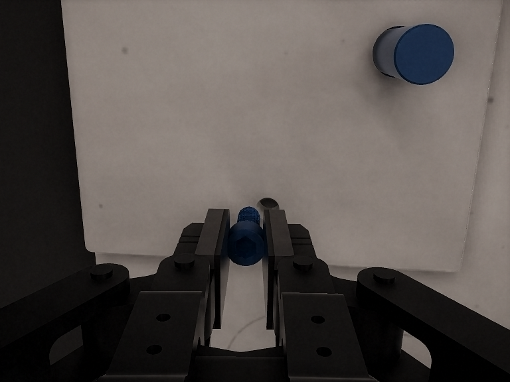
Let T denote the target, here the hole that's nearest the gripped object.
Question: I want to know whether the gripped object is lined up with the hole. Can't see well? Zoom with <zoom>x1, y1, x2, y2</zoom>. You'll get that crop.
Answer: <zoom>210, 170, 310, 270</zoom>
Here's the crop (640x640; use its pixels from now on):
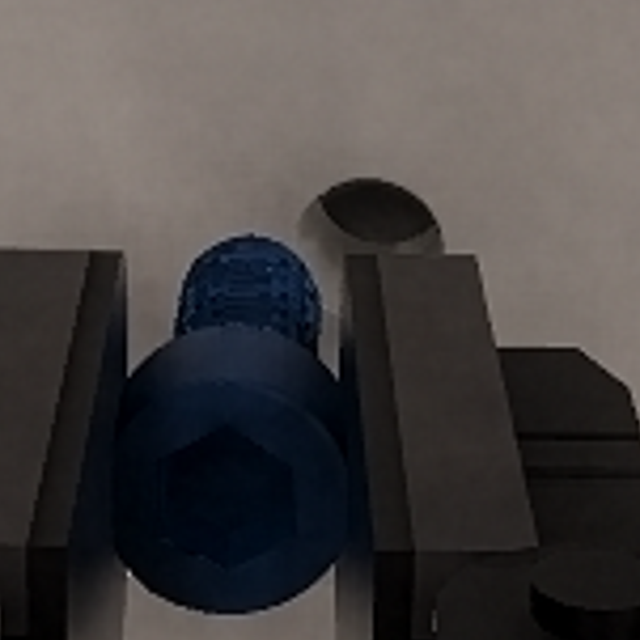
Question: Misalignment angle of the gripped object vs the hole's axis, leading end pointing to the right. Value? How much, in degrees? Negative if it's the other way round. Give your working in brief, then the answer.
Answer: Leading end at [250, 302]
20 mm back along its center line: [234, 436]
If it were straight, that would be at [209, 436]
The difference has a component of 24.1 px to the right
At about 19.42 px/mm, that's 24.1 / 19.42 = 1.2 mm
Its back end leans asin(1.2 / 20) = 3° that way, so its leading end points to the left
So: -3
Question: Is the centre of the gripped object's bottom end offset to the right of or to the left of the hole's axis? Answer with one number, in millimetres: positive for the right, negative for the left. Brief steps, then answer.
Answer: Leading end at [250, 302], hole at [367, 251]
Gap along the axis ≈ 9.8 mm
Pushed straight in, it lands at [267, 246]
Its miss has a component of 98.2 px to the left
Scale that way ≈ 16.48 px/mm
Offset = 98.2 / 16.48 = 6.0 mm
So: -6.0
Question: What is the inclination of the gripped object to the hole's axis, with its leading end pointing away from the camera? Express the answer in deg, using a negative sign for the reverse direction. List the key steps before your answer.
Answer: Leading end at [250, 302]
20 mm back along its center line: [234, 436]
If it were straight, that would be at [209, 436]
The difference has a component of 6.5 px nearer to the camera
At about 17.86 px/mm, that's 6.5 / 17.86 = 0.4 mm
Its back end leans asin(0.4 / 20) = 1° that way, so its leading end points further from the camera
So: 1
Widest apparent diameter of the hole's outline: 148 px
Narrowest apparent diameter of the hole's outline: 139 px
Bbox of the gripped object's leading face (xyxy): [179, 234, 322, 368]
